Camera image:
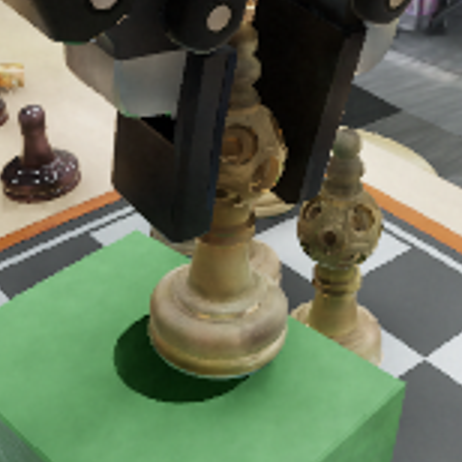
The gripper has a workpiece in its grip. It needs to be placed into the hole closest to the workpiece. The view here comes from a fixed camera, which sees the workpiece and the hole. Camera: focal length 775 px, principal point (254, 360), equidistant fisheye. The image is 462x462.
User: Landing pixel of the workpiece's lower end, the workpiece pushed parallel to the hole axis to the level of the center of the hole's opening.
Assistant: (217, 351)
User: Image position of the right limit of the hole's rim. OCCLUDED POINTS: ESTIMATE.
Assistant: (258, 346)
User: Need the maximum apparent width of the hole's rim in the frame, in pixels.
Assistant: 146 px
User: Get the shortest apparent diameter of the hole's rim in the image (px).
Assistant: 97 px
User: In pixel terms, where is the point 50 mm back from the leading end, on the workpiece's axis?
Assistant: (227, 117)
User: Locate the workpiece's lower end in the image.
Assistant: (217, 335)
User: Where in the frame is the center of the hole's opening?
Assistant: (185, 350)
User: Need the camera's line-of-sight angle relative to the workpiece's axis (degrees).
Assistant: 50 degrees
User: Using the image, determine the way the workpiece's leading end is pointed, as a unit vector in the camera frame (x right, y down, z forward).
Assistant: [-0.06, 0.75, 0.66]
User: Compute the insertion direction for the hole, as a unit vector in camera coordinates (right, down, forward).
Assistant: [0.00, 0.74, 0.68]
